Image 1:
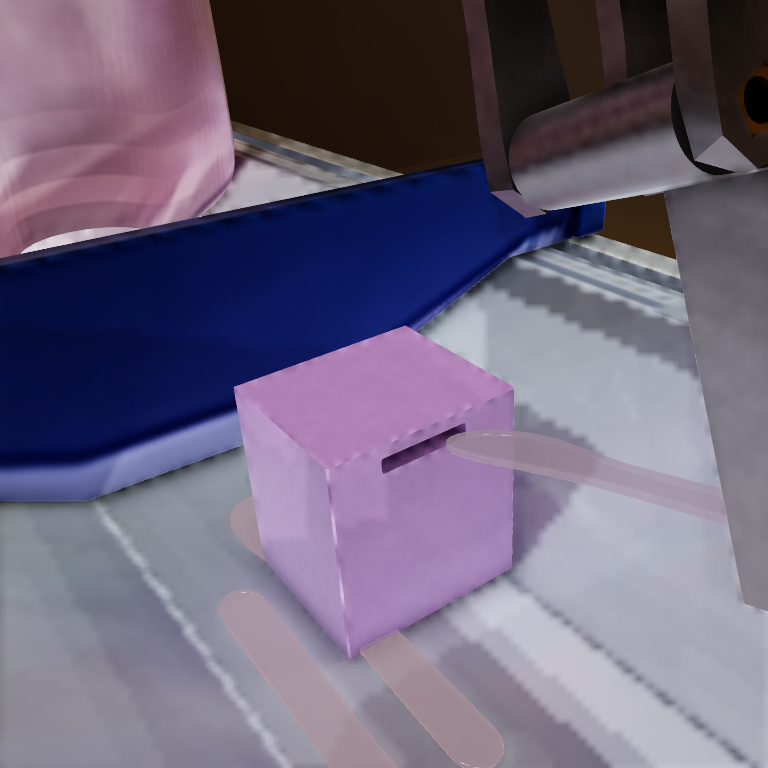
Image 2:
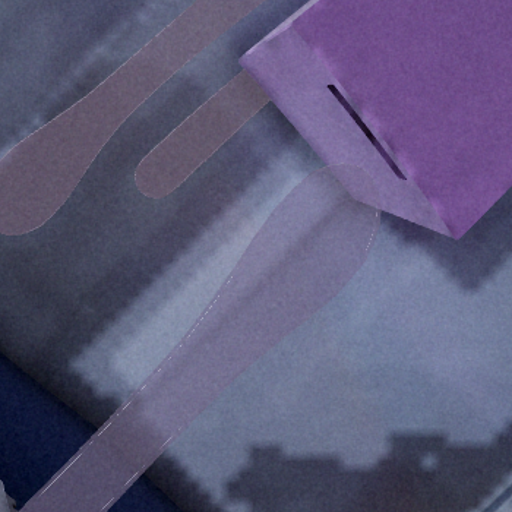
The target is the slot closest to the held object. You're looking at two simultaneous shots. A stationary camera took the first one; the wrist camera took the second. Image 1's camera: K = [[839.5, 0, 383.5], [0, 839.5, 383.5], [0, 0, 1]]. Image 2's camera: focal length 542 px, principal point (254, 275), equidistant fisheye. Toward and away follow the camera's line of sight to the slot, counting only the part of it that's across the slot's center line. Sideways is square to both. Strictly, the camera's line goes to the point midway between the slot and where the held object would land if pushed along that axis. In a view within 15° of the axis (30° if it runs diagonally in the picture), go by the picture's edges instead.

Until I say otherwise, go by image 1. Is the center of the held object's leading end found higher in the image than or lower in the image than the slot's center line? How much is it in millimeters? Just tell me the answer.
7.8 mm higher
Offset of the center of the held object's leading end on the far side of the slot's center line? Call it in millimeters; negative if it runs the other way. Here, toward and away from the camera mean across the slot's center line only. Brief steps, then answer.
Image 1: leading end at (464, 435), slot at (424, 447)
Image 2: leading end at (373, 181), slot at (367, 133)
Let g be the gap along the axis, d the offset away from image 1's camera, and s the offset downward in image 1
s ≈ -7.8 mm
In image 1 it looks 5.7 mm out along the axis: 0.73 g + 0.68 d + 0.02 s = 5.7
In image 2 it looks 5.6 mm out along the axis: 0.96 g + 0.26 d + 0.12 s = 5.6
Solving: g = 6.3 mm, d = 1.8 mm
=> +1.8
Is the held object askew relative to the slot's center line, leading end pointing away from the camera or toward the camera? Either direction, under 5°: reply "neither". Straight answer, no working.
Away
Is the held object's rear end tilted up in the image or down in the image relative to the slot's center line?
Up
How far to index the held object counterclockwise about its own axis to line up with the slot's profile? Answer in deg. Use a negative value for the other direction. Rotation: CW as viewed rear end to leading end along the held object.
+12
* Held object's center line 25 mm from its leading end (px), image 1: (531, 453)
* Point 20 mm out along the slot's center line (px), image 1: (479, 487)
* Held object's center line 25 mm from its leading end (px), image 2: (291, 271)
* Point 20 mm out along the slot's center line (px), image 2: (294, 199)
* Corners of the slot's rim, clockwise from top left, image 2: (325, 85), (333, 83), (407, 180), (398, 178)
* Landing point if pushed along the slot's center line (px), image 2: (396, 160)
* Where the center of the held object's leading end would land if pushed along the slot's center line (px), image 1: (447, 423)
